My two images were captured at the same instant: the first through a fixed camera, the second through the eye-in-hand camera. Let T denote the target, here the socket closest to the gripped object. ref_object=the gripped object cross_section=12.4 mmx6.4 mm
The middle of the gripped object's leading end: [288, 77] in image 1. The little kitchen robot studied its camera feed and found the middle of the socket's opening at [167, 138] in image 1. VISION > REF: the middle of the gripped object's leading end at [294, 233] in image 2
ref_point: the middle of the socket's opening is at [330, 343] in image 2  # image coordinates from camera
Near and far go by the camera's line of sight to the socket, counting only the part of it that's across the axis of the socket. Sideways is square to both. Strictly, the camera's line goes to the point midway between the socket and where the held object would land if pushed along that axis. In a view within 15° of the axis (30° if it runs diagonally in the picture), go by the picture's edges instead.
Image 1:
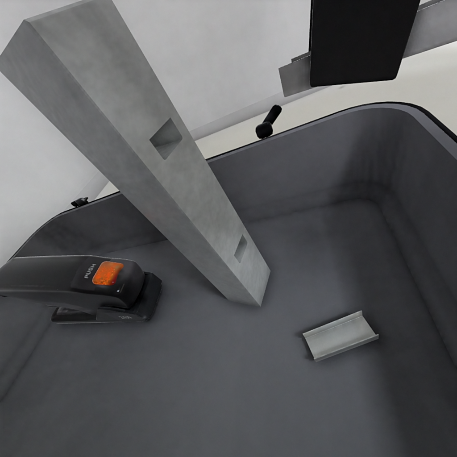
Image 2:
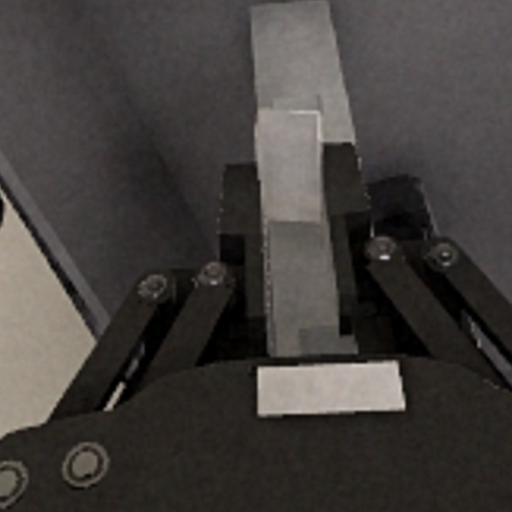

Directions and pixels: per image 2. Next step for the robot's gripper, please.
Roll the gripped object 9.9 degrees counterclockwise, as seen from its tail end. Move the gripped object 6.3 mm right and 3.4 mm away from the camera. Then push it straight in.

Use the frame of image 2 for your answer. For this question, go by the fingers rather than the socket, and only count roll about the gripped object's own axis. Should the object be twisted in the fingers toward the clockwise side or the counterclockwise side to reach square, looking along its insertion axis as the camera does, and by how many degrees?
the counterclockwise side, 8.1 degrees

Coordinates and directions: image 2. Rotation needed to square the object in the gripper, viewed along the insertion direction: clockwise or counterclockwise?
Counterclockwise

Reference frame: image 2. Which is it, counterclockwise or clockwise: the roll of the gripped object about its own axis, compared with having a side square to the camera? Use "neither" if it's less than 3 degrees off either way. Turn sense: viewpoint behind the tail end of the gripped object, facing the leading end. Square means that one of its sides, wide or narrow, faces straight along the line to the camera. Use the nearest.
Clockwise
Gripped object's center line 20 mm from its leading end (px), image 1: [382, 42]
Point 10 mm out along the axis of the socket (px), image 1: [188, 132]
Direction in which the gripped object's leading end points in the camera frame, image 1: [-0.83, -0.01, 0.55]
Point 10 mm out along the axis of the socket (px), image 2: [328, 316]
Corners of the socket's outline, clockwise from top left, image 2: [297, 328], [358, 322], [364, 359], [301, 365]
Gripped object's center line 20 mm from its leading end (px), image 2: [290, 165]
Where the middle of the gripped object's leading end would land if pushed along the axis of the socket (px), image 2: [303, 360]
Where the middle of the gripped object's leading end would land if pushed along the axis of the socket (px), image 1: [171, 121]
